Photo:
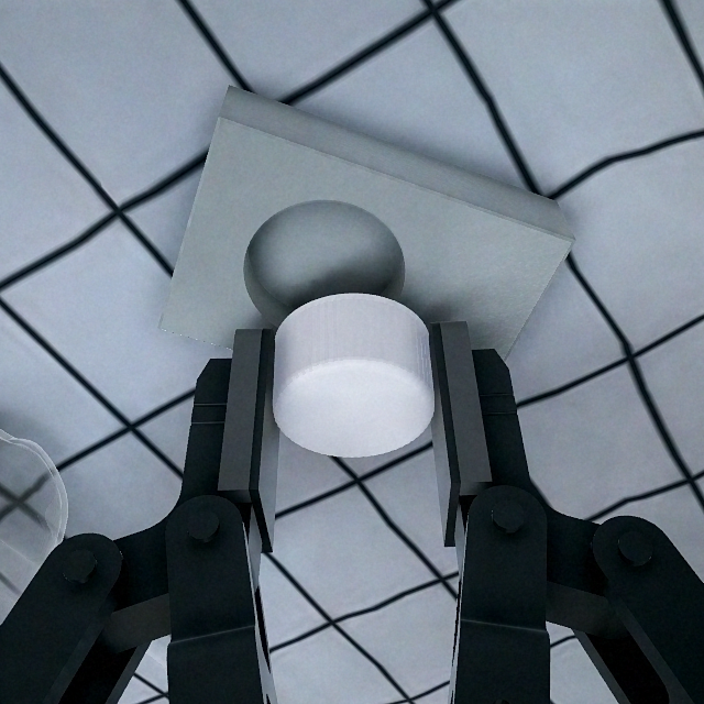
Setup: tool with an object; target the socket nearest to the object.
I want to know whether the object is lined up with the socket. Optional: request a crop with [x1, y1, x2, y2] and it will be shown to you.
[190, 80, 550, 440]
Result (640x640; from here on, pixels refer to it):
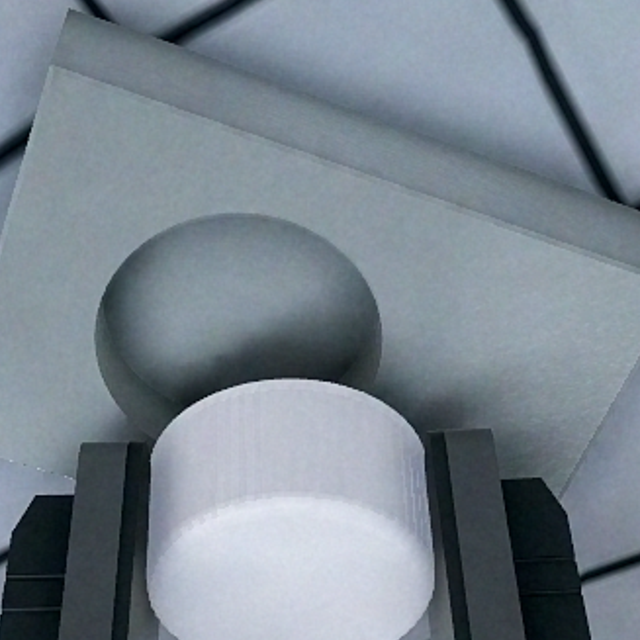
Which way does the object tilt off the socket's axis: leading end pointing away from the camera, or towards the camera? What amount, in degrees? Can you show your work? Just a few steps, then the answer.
If it were straight, the object would be seen about 35° from end-on
It's seen about 49° from end-on
Its back end leans 49 - 35 = 14° away from the camera, so its leading end points towards the camera
Final answer: towards, 14 degrees
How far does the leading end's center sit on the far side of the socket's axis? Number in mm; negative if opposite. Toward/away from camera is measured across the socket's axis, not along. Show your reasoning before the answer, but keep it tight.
Leading end at (288, 474), socket at (238, 345)
Gap along the axis ≈ 7.3 mm
Pushed straight in, it lands at (287, 439)
Its miss has a component of 94.3 px away from the camera
Scale that way ≈ 7.44 px/mm
Offset = 94.3 / 7.44 = 12.7 mm
Final answer: 12.7
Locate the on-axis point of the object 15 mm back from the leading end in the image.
(290, 581)
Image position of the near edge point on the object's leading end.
(289, 377)
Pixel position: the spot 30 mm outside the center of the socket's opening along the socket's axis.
(235, 501)
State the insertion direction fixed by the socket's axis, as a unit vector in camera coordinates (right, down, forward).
[-0.02, -0.58, 0.82]
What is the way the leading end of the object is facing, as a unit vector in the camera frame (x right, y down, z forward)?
[-0.02, -0.76, 0.65]
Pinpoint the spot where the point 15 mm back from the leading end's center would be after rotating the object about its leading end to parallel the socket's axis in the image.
(290, 556)
